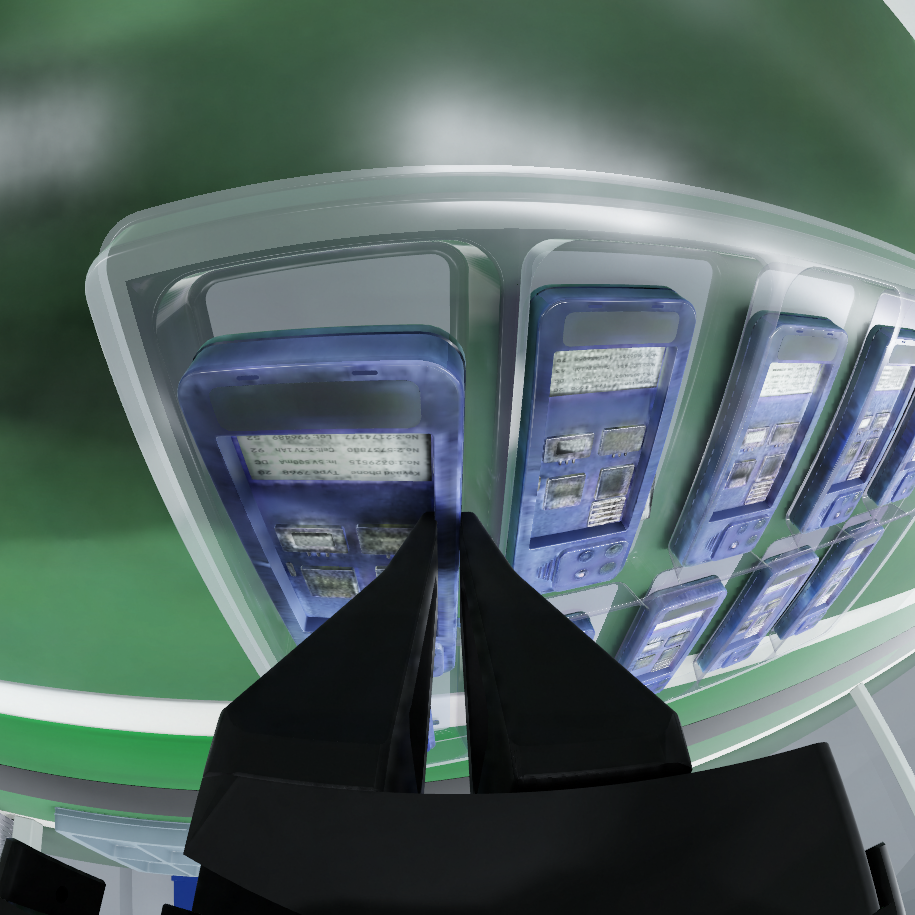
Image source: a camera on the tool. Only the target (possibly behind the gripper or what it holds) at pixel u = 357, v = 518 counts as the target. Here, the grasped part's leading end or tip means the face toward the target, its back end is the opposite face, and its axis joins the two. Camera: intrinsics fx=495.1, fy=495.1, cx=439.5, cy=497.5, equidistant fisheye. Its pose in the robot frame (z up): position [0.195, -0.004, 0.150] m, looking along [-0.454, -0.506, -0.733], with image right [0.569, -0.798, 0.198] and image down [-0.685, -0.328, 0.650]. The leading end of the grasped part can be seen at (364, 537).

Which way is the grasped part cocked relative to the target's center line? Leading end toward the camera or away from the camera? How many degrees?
toward, 6°
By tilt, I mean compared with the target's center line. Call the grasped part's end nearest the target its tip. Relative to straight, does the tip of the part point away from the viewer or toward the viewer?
toward
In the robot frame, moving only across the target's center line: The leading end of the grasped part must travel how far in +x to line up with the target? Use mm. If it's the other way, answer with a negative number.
-5
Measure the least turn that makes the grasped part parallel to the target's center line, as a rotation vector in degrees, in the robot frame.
[7, 12, 0]
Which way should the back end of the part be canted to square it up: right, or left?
It should be canted right.
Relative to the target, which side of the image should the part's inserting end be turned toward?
Left
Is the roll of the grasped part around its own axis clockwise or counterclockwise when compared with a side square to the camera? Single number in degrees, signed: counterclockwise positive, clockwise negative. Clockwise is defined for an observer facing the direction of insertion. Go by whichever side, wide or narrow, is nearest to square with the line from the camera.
12
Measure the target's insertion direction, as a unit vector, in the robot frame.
[0.00, 0.00, -1.00]
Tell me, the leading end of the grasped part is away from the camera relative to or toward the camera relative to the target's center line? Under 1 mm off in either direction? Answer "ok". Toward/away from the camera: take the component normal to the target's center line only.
toward
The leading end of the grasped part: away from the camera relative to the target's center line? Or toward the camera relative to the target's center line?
toward
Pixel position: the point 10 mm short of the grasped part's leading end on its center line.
(360, 567)
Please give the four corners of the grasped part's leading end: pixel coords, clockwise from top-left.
(192, 335), (479, 321), (462, 642), (314, 637)
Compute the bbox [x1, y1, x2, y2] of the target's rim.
[140, 237, 506, 666]
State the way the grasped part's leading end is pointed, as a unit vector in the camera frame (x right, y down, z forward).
[0.02, -0.74, 0.68]
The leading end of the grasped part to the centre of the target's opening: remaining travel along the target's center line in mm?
14 mm
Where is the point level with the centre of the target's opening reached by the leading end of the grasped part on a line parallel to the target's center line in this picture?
(360, 504)
